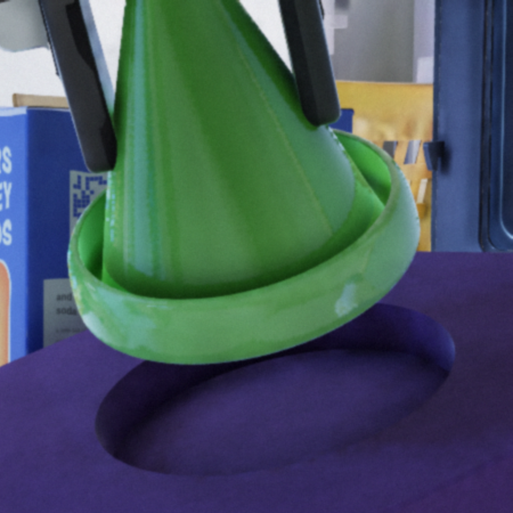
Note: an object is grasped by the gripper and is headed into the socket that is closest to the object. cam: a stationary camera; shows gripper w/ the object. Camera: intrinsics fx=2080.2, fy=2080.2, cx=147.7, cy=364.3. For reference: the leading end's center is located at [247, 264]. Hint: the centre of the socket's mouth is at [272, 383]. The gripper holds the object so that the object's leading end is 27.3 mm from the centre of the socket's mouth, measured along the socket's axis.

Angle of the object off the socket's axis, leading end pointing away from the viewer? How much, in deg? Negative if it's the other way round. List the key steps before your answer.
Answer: If it were straight, the object would be seen about 68° from end-on
It's seen about 59° from end-on
Its rear end leans 68 - 59 = 9° toward the viewer, so its leading end points away from the viewer
Answer: +9
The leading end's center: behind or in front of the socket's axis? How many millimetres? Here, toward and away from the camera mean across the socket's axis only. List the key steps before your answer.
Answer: Leading end at [247, 264], socket at [272, 383]
Gap along the axis ≈ 27.3 mm
Pushed straight in, it lands at [277, 384]
Its miss has a component of 2.1 px toward the viewer
Scale that way ≈ 2.04 px/mm
Offset = 2.1 / 2.04 = 1.0 mm
Answer: 1.0 mm in front
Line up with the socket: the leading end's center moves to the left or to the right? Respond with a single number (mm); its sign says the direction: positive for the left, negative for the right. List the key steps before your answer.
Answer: Leading end at [247, 264], socket at [272, 383]
Gap along the axis ≈ 27.3 mm
Pushed straight in, it lands at [277, 384]
Its miss has a component of 4.6 px to the right
Scale that way ≈ 4.86 px/mm
Offset = 4.6 / 4.86 = 0.9 mm
Answer: +0.9
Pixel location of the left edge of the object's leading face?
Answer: [79, 308]
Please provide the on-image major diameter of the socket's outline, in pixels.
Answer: 369
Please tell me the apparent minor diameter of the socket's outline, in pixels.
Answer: 154
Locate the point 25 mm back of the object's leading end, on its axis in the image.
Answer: [219, 157]
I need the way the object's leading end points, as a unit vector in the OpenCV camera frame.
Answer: [0.25, 0.80, 0.54]
